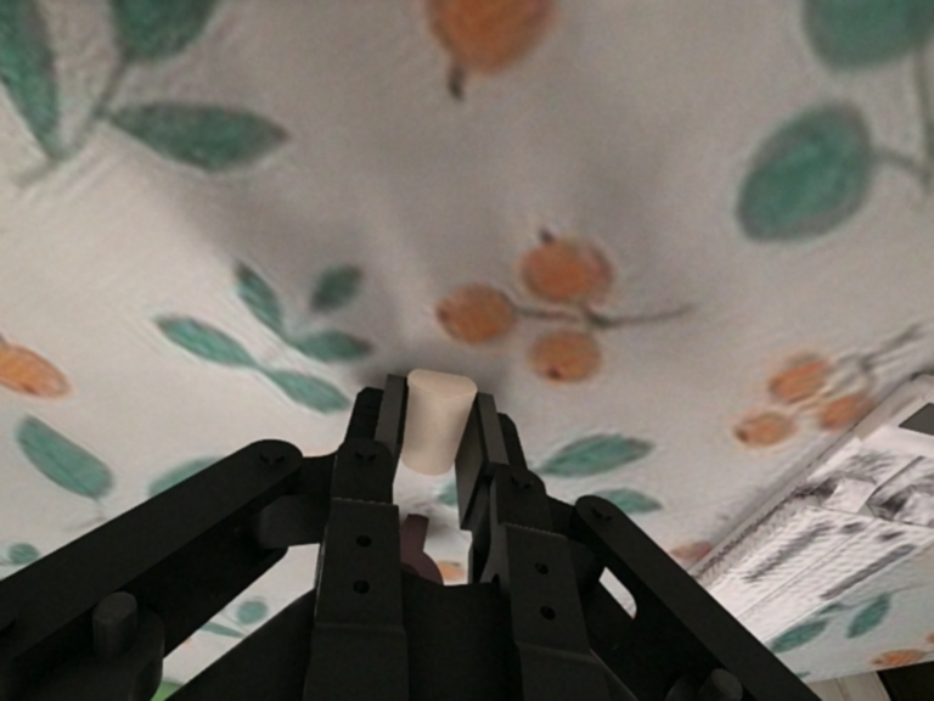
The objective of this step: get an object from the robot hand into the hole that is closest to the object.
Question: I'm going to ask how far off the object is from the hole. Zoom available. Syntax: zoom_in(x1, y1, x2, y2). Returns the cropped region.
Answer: zoom_in(160, 301, 560, 701)
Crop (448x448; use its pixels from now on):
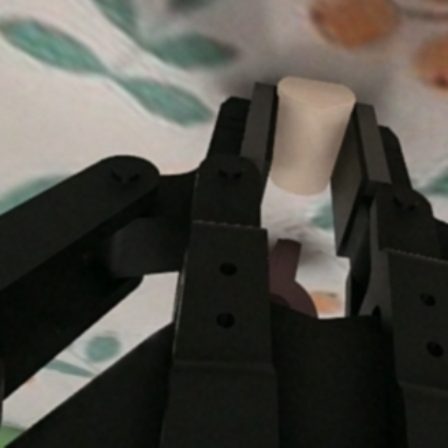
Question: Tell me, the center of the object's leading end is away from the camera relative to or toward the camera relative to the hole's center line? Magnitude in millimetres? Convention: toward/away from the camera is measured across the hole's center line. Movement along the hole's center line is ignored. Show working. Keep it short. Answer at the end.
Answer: Leading end at [298, 180], hole at [264, 321]
Gap along the axis ≈ 54.6 mm
Pushed straight in, it lands at [271, 281]
Its miss has a component of 41.1 px away from the camera
Scale that way ≈ 3.03 px/mm
Offset = 41.1 / 3.03 = 13.6 mm
=> away, 13.6 mm
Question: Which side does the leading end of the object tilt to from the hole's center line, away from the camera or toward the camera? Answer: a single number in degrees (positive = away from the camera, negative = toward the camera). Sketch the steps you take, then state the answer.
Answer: If it were straight, the object would be seen about 38° from end-on
It's seen about 60° from end-on
Its tail end leans 60 - 38 = 22° away from the camera, so its leading end points toward the camera
=> -22
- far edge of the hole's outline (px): [272, 292]
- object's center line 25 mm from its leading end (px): [315, 95]
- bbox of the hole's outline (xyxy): [232, 291, 295, 354]
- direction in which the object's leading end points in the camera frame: [-0.20, 0.93, 0.31]
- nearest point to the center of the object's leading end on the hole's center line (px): [291, 223]
